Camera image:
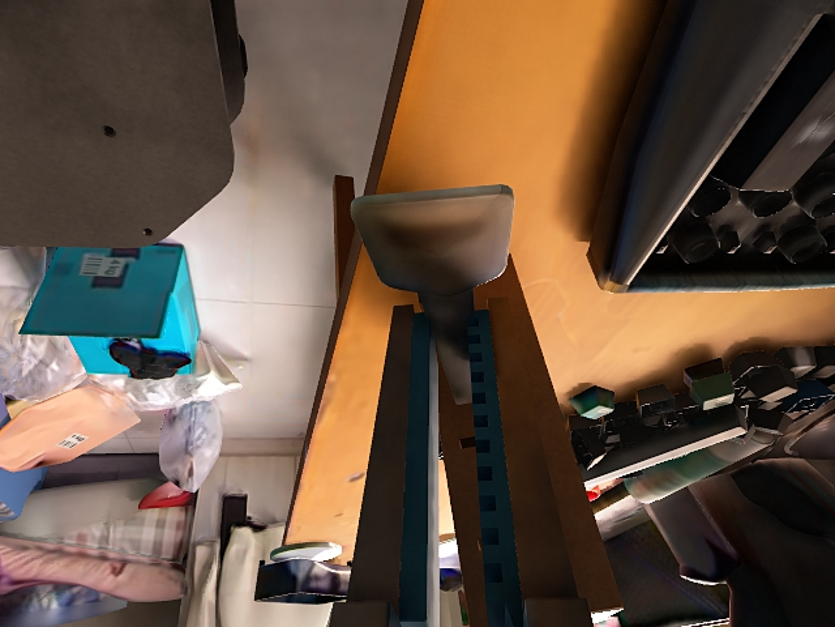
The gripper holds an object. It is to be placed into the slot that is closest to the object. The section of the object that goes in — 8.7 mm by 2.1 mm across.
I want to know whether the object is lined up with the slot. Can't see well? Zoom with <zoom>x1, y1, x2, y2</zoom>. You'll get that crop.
<zoom>410, 330, 570, 490</zoom>
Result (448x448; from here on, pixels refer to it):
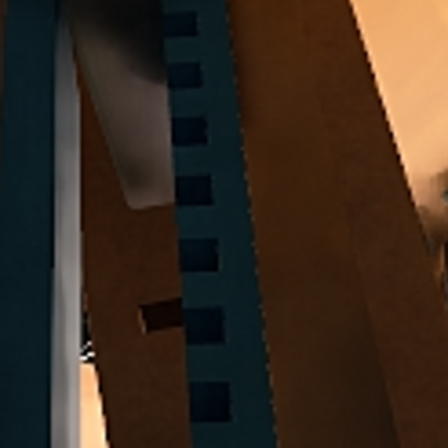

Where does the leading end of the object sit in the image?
(159, 198)

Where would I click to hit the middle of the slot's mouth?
(189, 310)

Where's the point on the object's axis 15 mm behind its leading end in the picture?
(143, 101)

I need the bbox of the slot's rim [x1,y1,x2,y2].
[137, 287, 241, 333]

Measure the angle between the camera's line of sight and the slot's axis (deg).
20.7

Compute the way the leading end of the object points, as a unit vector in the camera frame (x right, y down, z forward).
[0.16, 0.61, 0.78]

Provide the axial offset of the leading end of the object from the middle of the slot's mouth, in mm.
22.7

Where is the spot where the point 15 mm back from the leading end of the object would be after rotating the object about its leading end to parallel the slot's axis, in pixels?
(142, 110)

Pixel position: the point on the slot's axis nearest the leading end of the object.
(170, 208)

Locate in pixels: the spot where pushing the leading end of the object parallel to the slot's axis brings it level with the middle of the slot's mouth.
(179, 301)

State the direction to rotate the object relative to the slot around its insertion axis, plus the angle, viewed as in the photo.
counterclockwise, 6.5°

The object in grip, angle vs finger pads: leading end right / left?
Right

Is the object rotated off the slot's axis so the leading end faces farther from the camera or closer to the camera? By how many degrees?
2.5° closer

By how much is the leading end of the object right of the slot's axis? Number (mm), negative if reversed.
-0.7

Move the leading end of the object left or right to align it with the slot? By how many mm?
0.7 mm right
